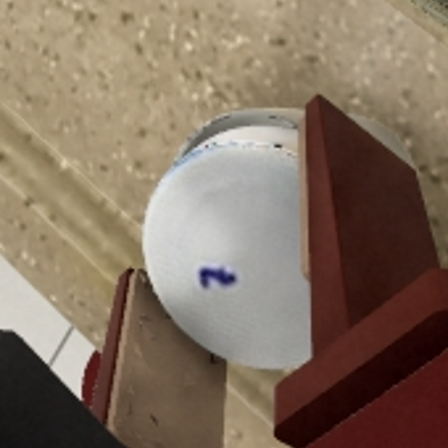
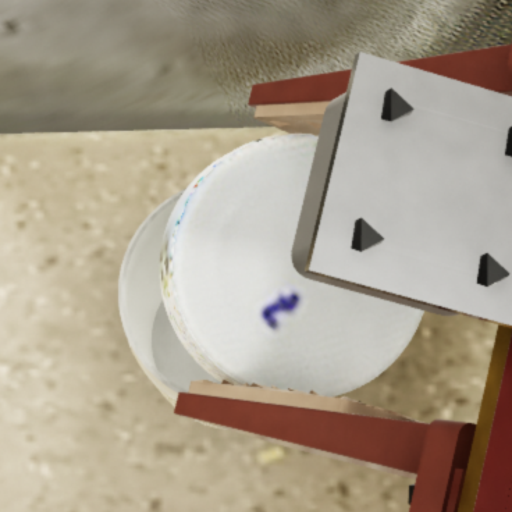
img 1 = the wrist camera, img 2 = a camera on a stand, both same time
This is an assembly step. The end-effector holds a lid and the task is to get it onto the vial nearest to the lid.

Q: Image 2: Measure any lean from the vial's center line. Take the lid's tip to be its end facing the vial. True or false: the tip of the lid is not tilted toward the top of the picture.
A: False

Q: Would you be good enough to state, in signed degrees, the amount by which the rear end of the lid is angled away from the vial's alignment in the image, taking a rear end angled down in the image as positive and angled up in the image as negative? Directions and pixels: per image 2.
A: +6°

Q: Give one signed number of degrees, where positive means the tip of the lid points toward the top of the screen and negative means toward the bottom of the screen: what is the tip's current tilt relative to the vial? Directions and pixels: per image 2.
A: 6

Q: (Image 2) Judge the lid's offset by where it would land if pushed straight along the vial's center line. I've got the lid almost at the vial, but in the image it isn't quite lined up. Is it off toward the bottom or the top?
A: top

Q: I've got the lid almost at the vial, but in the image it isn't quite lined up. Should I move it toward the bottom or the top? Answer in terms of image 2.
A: bottom

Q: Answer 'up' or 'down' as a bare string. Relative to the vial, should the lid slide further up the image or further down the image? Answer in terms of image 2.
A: down

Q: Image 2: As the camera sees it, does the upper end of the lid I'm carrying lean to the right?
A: Yes

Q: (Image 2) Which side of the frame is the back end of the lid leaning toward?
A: Right

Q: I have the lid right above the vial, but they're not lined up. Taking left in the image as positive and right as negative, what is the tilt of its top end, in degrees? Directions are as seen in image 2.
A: -12°

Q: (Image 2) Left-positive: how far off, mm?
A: -9 mm

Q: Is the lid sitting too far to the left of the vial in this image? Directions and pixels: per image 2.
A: No

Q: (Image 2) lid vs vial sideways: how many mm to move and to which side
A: 9 mm, left
